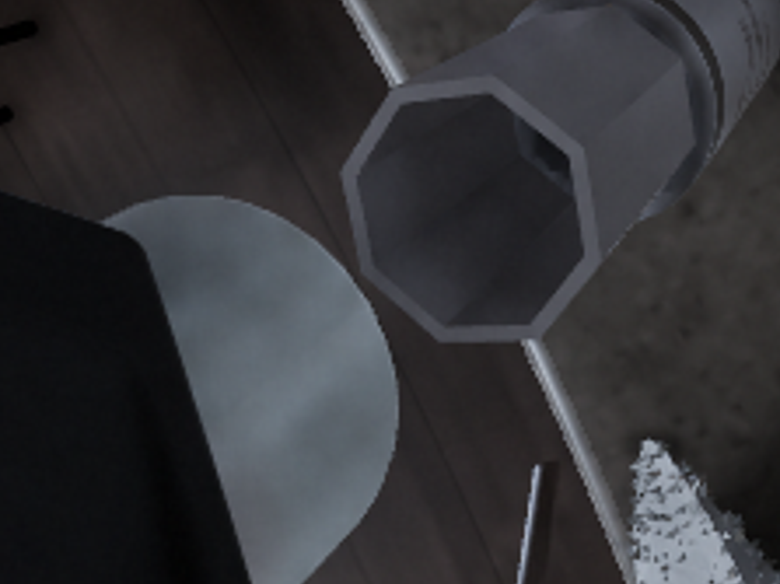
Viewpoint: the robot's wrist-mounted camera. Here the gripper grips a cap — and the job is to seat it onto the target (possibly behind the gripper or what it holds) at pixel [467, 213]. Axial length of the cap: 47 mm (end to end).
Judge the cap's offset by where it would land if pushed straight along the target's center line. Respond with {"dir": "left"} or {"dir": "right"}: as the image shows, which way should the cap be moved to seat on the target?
{"dir": "right"}

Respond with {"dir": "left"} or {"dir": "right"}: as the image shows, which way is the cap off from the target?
{"dir": "left"}

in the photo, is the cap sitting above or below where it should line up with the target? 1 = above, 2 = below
2
